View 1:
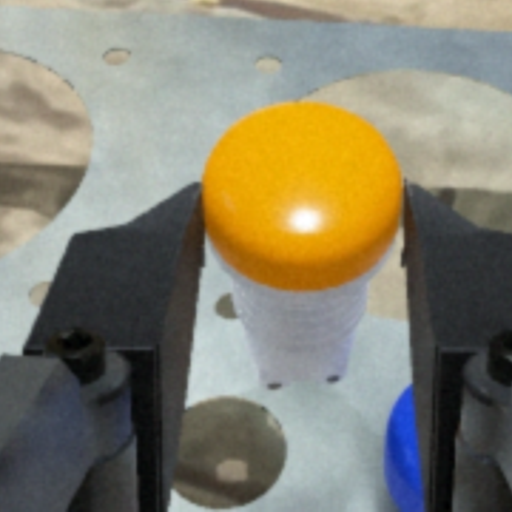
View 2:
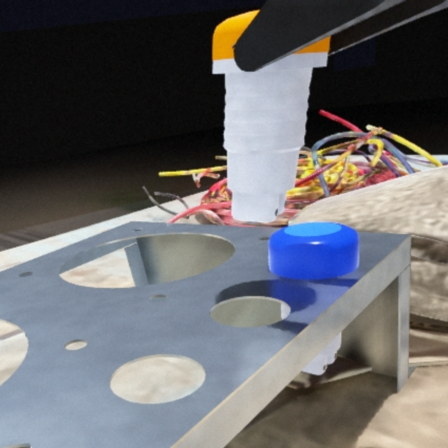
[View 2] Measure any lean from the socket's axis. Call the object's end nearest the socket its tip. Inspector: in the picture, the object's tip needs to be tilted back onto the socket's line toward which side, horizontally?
Right

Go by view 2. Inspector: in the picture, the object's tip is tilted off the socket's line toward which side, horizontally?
Left

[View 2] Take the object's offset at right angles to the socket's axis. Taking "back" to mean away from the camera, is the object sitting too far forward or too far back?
too far back

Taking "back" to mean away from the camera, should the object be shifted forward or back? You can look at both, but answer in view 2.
forward

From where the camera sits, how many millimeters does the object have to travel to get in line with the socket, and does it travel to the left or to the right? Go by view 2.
3.7 mm, to the left

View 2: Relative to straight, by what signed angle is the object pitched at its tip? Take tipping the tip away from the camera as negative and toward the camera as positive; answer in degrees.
-2°

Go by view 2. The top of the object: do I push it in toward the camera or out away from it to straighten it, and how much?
Out away from the camera, 2 degrees

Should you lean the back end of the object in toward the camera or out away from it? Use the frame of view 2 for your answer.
away
